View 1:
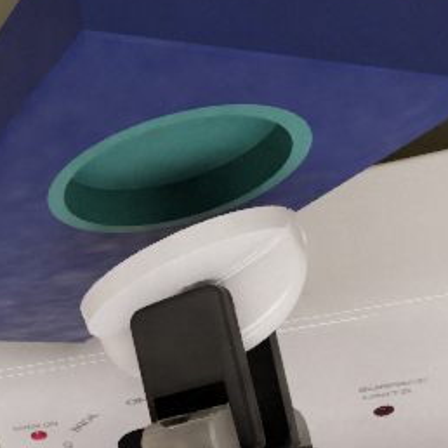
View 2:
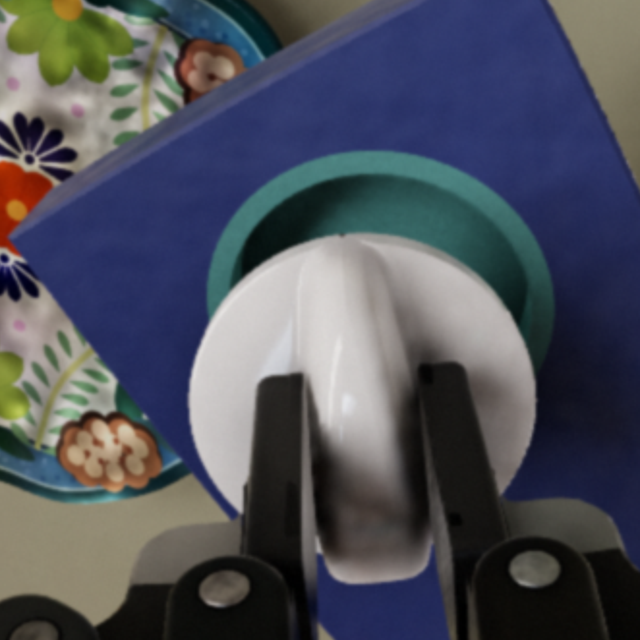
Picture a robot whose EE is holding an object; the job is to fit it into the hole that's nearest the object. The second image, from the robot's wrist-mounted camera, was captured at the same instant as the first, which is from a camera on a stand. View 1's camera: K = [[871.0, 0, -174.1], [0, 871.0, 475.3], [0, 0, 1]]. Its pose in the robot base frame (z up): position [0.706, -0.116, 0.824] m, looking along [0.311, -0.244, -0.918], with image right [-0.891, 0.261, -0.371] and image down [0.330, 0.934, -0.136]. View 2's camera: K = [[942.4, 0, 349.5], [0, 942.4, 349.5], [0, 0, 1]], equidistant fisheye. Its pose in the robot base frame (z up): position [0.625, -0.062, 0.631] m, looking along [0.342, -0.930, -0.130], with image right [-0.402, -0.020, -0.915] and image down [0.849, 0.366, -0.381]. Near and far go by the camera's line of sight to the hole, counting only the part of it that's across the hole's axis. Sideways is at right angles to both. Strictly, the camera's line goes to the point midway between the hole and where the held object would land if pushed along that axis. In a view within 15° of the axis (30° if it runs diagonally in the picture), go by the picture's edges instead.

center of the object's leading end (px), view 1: [184, 268]
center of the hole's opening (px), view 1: [173, 177]
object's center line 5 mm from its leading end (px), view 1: [192, 287]
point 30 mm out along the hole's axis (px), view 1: [190, 294]
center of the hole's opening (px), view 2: [378, 315]
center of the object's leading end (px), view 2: [362, 397]
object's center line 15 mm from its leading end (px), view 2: [363, 443]
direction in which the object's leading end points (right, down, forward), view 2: [0.00, -0.37, 0.93]
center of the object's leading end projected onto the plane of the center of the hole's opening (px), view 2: [375, 317]
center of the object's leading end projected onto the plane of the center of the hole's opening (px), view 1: [171, 177]
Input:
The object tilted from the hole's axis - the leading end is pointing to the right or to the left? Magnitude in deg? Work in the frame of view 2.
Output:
5° left
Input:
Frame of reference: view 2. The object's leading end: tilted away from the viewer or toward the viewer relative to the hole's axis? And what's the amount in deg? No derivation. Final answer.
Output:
12° away
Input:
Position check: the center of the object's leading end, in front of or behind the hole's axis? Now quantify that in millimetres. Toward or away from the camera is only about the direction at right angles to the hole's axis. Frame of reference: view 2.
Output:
0.3 mm behind
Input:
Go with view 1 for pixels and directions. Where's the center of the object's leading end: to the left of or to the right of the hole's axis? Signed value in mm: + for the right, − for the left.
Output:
-0.4
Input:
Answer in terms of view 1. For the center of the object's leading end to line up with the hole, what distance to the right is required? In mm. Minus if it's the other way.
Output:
+0.4
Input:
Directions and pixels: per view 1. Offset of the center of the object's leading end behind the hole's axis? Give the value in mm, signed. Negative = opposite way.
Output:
-0.4
